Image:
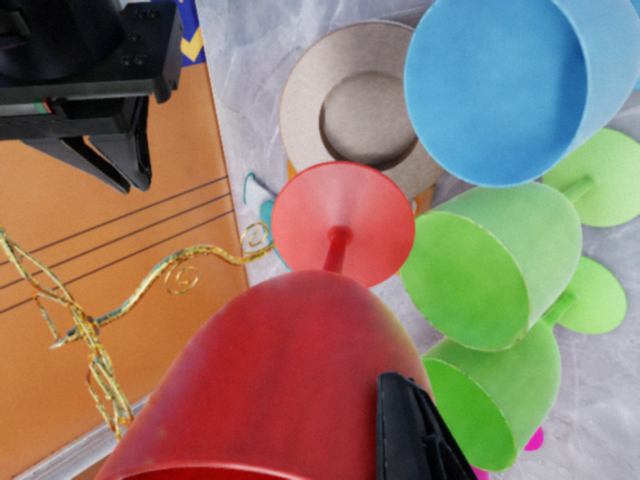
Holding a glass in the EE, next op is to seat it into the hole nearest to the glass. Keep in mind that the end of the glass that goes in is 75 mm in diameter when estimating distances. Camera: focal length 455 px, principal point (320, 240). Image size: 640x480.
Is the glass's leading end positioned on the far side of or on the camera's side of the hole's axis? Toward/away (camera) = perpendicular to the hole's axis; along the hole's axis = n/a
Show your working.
Leading end at (341, 229), hole at (369, 124)
Gap along the axis ≈ 136.9 mm
Pushed straight in, it lands at (356, 148)
Its miss has a component of 25.9 px away from the camera
Scale that way ≈ 1.28 px/mm
Offset = 25.9 / 1.28 = 20.2 mm
Answer: Far side
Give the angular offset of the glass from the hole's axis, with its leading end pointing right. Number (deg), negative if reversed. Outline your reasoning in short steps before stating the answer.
Leading end at (341, 229)
50 mm back along its center line: (329, 282)
If it were straight, that would be at (332, 283)
The difference has a component of 2.4 px left
At about 2.35 px/mm, that's 2.4 / 2.35 = 1.0 mm
Its tail end leans asin(1.0 / 50) = 1° that way, so its leading end points right
Answer: 1
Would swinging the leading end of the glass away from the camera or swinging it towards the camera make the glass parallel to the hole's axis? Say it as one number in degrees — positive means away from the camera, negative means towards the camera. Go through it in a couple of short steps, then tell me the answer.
If it were straight, the glass would be seen about 28° from end-on
It's seen about 27° from end-on
Its tail end leans 28 - 27 = 1° towards the camera, so its leading end points away from the camera
Answer: -1
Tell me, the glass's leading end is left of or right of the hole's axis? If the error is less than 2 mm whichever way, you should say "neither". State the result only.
Left
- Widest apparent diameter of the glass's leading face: 144 px
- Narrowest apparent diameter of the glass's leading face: 128 px
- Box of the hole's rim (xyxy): [318, 70, 422, 173]
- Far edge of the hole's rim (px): (362, 172)
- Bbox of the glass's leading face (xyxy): [271, 160, 414, 289]
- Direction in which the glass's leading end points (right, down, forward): [0.14, -0.47, 0.87]
